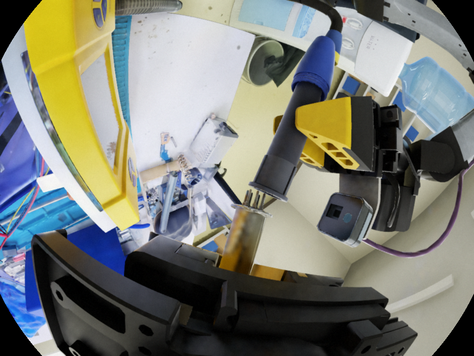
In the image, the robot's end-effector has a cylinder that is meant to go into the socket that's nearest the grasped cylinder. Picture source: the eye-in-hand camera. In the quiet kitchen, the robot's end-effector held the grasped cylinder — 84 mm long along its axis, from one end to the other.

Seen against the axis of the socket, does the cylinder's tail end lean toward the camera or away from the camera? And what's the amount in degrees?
toward, 10°
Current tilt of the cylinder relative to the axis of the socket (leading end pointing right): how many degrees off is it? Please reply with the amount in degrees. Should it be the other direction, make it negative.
-10
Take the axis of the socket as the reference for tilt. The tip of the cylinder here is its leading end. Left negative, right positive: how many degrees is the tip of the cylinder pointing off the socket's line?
-10°
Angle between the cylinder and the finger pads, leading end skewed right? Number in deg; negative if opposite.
0
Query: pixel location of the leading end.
[256, 192]
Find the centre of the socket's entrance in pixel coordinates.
[267, 193]
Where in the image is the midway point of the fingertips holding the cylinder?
[232, 269]
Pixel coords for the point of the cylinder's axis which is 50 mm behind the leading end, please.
[236, 264]
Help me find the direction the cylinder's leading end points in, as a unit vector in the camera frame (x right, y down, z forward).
[0.28, -0.93, 0.25]
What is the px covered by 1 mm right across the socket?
1.4
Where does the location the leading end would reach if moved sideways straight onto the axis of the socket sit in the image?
[266, 196]
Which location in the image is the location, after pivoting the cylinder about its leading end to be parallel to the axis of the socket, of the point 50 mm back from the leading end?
[225, 256]
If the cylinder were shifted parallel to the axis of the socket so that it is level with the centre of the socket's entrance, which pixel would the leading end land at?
[258, 189]
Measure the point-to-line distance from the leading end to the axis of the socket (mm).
8.2 mm
